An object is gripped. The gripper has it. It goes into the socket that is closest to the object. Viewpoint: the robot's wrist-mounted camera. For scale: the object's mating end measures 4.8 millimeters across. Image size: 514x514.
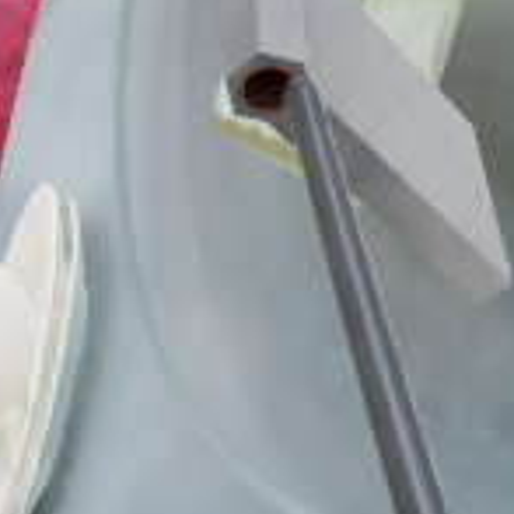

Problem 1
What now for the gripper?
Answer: Swing the object's tail end 6.7 deg to the left and 9.6 deg nearer to the camera, pivoting on its leading end. Shift the object 3.8 mm to the left and 0.9 mm further from the camera. Then slide it straight in.
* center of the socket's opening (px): (268, 89)
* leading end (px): (298, 85)
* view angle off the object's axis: 46.5 deg
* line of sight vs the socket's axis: 36.5 deg
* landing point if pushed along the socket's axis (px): (298, 80)
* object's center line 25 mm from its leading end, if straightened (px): (313, 219)
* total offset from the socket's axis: 3.9 mm
